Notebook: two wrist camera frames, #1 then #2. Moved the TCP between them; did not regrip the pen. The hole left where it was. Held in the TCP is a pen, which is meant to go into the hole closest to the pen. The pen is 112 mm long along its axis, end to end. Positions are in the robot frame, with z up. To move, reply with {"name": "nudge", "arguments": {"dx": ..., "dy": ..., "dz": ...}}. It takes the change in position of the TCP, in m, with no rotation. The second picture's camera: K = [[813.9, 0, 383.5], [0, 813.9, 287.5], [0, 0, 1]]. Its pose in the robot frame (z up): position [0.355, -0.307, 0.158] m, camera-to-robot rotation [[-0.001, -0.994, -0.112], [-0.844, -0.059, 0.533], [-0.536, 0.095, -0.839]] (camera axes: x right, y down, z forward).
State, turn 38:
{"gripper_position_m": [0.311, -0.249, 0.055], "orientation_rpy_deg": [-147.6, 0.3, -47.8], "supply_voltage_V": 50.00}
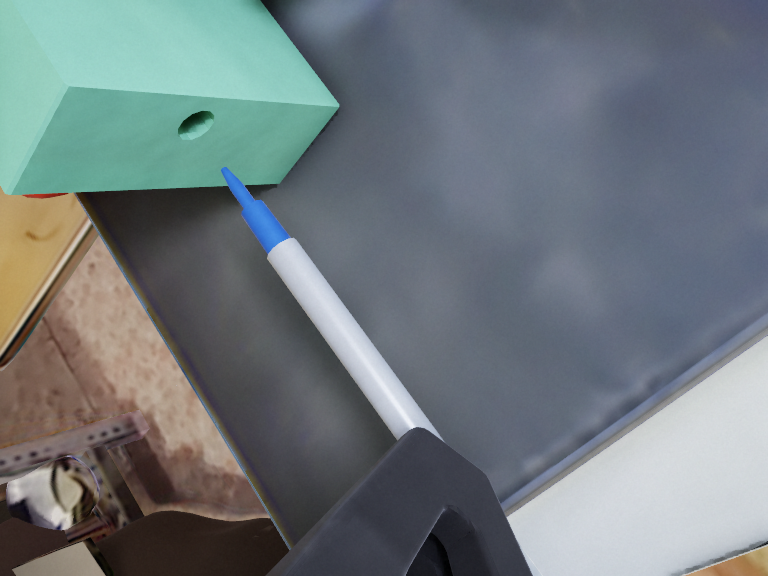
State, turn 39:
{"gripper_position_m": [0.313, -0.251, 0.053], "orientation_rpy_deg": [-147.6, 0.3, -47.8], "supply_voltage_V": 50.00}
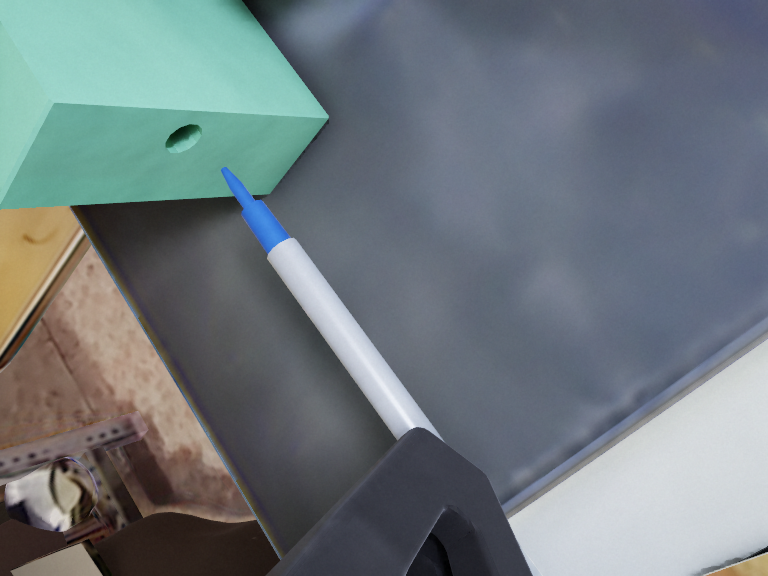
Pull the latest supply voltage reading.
50.00 V
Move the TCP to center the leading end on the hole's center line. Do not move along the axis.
{"name": "nudge", "arguments": {"dx": -0.002, "dy": 0.003, "dz": 0.000}}
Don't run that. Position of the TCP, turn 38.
[0.311, -0.249, 0.055]
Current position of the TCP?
[0.313, -0.251, 0.053]
